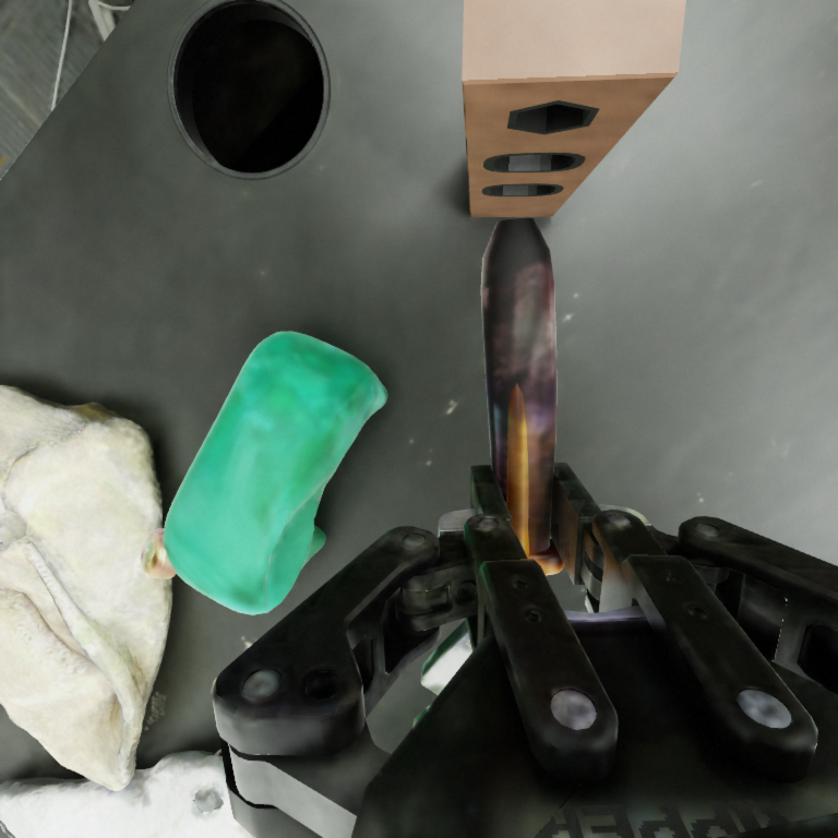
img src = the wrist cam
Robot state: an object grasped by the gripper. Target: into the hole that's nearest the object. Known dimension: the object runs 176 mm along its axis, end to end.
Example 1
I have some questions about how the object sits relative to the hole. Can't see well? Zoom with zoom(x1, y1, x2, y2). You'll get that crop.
zoom(310, 100, 720, 510)
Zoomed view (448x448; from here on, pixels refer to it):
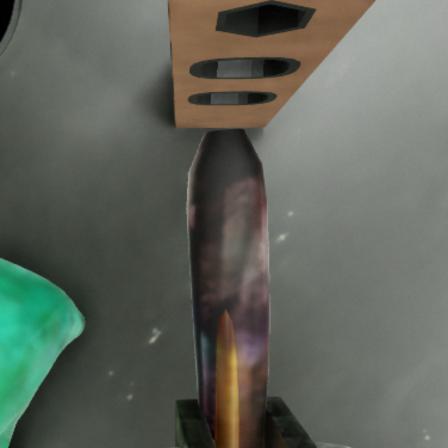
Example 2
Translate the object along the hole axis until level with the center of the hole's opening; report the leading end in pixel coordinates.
(227, 66)
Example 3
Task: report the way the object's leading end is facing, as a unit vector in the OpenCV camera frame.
[-0.03, -0.99, -0.16]
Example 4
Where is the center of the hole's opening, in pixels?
(243, 69)
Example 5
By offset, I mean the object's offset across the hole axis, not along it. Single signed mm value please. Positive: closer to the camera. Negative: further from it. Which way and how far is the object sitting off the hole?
3.6
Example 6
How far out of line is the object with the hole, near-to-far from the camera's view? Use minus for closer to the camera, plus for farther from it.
-3.6 mm
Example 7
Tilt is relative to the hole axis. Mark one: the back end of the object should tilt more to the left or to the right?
left
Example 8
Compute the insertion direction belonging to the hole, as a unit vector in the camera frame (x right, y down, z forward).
[0.01, -0.98, -0.22]
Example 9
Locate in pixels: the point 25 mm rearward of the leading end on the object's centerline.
(224, 226)
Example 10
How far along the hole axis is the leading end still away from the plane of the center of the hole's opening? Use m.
0.0163 m
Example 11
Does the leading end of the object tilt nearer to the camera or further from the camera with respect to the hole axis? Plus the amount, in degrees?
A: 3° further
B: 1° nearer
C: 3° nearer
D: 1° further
A
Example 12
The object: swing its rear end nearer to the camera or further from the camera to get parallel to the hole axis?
further
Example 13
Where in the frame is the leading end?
(224, 131)
